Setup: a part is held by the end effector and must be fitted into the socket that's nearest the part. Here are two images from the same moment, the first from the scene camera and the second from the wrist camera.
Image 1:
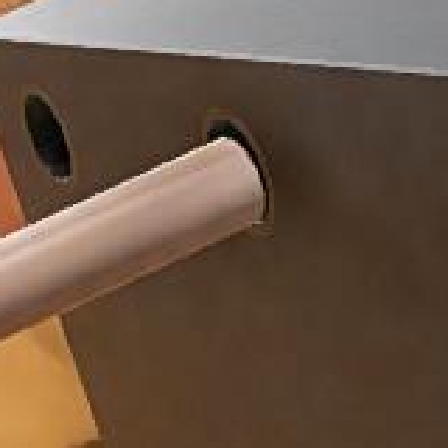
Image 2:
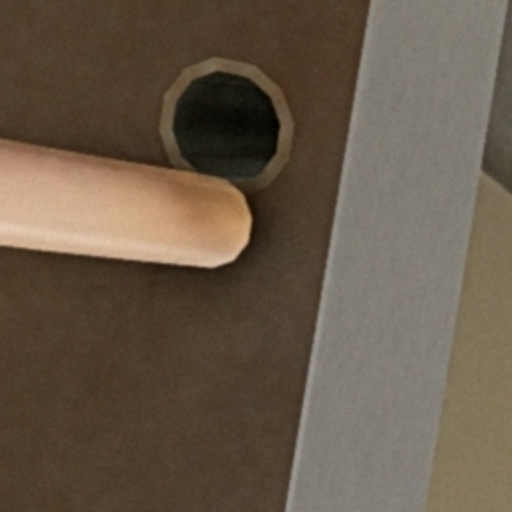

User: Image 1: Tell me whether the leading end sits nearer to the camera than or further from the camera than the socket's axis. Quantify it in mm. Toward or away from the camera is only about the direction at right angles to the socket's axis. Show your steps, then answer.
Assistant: Image 1: leading end at (244, 178), socket at (237, 171)
Image 2: leading end at (210, 221), socket at (225, 126)
Let g be the gap along the axis, d the offset away from image 1's camera, and s the offset downward in image 1
s ≈ 0.9 mm
In image 1 it looks -0.3 mm out along the axis: 0.91 g + 0.42 d = -0.3
In image 2 it looks 9.1 mm across the axis (down is positive): -0.99 d + 0.17 s = 9.1
Solving: g = 3.8 mm, d = -9.0 mm
So: 9.0 mm nearer

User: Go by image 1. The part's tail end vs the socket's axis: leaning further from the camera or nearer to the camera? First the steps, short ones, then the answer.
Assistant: Leading end at (244, 178)
20 mm back along its center line: (65, 256)
If it were straight, that would be at (70, 259)
The difference has a component of 3.6 px further from the camera
At about 3.59 px/mm, that's 3.6 / 3.59 = 1.0 mm
Its tail end leans asin(1.0 / 20) = 3° that way, so its leading end points nearer to the camera
So: further

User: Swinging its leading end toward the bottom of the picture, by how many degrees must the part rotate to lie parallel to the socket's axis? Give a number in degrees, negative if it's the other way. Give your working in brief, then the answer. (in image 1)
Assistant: Leading end at (244, 178)
20 mm back along its center line: (65, 256)
If it were straight, that would be at (70, 259)
The difference has a component of 4.8 px toward the top of the picture
At about 10.26 px/mm, that's 4.8 / 10.26 = 0.5 mm
Its tail end leans asin(0.5 / 20) = 1° that way, so its leading end points toward the bottom of the picture
So: -1
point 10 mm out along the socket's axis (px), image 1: (155, 210)
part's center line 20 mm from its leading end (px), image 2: (120, 209)
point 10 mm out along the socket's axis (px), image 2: (181, 123)
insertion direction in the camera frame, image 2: [0.51, 0.16, 0.84]
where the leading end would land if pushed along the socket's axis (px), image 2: (226, 221)
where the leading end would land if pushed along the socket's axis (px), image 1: (277, 162)

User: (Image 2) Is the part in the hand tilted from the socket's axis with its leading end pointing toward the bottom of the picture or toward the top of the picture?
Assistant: down

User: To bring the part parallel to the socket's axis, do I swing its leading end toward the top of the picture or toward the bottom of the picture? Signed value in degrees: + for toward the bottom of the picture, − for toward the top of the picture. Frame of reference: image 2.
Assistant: -3
